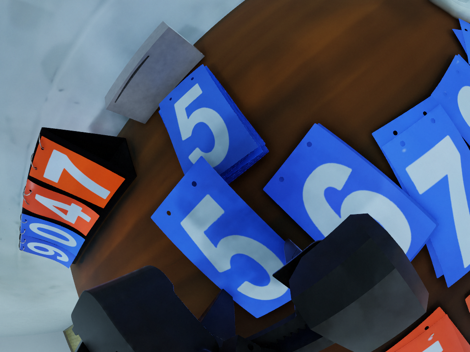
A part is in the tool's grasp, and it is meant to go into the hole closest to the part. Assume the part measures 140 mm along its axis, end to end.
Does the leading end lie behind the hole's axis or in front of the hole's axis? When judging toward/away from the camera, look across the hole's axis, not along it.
behind
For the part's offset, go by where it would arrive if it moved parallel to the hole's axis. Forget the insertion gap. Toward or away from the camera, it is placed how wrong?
Too far away from the camera
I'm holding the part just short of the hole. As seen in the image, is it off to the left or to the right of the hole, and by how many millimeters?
To the right, 2.4 mm
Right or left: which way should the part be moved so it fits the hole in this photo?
left
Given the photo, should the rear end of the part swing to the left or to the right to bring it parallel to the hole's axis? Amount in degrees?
left, 19 degrees
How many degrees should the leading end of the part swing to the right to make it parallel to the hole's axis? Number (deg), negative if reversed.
+19
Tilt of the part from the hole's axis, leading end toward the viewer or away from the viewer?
toward
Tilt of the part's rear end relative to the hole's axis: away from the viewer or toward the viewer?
away
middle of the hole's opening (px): (130, 79)
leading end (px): (171, 189)
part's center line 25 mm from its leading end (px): (192, 211)
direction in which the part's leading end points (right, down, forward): [-0.71, -0.70, 0.09]
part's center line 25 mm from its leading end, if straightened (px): (183, 214)
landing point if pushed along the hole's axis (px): (133, 84)
